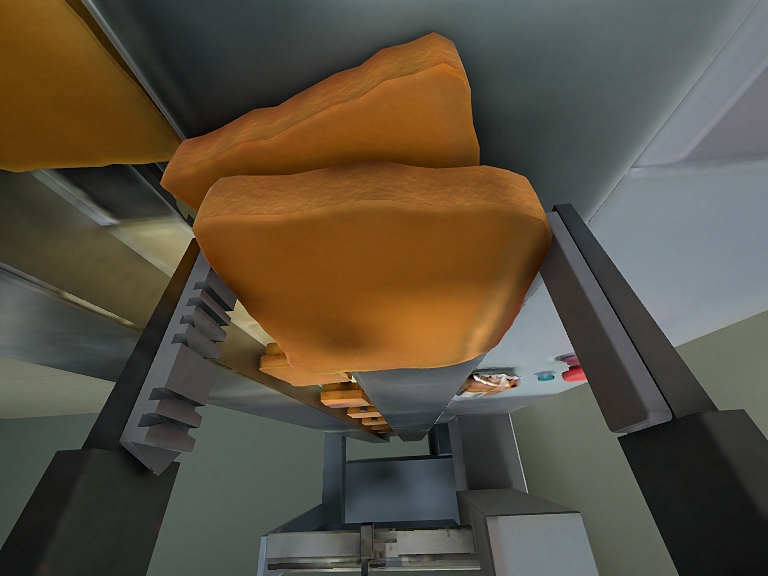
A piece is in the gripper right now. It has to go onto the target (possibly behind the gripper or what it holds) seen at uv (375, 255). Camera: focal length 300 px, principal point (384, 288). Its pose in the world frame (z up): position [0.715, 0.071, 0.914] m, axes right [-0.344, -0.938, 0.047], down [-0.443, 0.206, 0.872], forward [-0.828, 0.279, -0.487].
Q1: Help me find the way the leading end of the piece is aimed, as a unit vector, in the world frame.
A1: [-0.06, 0.02, -1.00]
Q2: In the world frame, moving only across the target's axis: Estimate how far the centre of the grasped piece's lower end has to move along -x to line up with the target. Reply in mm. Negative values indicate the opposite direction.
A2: -10
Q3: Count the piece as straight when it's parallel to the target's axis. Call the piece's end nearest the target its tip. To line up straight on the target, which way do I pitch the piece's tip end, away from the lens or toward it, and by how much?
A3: Toward the lens, 4°
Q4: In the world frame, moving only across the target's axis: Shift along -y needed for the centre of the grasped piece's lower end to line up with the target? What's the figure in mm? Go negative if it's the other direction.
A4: 0
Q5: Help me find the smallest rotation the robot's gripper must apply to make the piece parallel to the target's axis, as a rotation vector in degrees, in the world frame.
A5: [-1, -3, 0]
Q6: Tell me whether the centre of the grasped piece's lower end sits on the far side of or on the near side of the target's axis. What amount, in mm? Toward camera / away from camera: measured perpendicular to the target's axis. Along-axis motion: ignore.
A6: 10 mm to the far side
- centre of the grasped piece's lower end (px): (386, 286)
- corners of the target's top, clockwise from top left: (149, 183), (479, 43), (497, 294), (341, 324)
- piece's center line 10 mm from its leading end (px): (388, 313)
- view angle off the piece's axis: 57 degrees
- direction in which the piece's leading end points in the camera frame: [-0.05, -0.84, 0.54]
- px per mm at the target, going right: 3.2
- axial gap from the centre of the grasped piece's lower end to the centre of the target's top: 6 mm
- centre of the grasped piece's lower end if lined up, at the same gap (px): (376, 271)
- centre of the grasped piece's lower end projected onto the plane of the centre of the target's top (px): (385, 271)
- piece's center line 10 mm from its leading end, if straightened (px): (388, 314)
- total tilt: 4 degrees
